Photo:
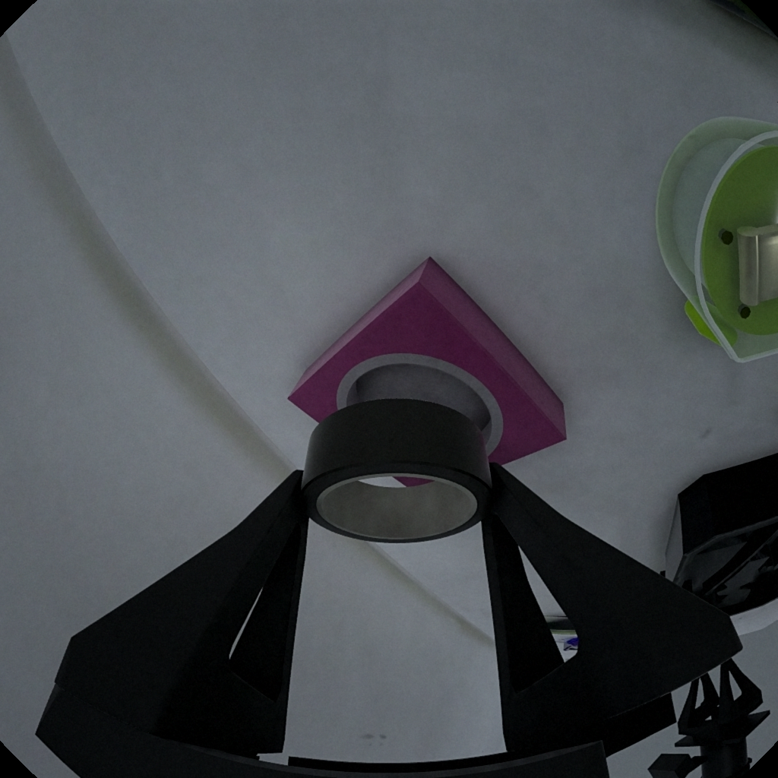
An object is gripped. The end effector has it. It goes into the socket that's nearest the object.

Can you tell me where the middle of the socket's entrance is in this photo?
(417, 422)

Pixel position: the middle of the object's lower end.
(396, 455)

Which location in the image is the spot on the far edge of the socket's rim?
(404, 461)

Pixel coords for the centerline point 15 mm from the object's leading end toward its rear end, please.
(396, 502)

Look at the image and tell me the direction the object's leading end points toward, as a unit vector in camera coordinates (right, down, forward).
[0.02, -0.73, 0.69]

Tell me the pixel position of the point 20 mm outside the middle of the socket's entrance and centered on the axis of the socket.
(403, 467)

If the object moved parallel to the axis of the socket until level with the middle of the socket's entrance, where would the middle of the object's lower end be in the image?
(415, 397)

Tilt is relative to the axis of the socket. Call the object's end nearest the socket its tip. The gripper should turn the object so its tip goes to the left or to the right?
So the tip goes to the right.

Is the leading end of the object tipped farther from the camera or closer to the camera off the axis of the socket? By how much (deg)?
0°

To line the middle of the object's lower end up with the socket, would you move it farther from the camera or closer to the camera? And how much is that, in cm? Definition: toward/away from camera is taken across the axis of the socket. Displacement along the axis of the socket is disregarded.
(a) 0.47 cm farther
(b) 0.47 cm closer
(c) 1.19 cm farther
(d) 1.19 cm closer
c

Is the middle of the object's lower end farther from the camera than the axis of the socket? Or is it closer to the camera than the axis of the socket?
closer
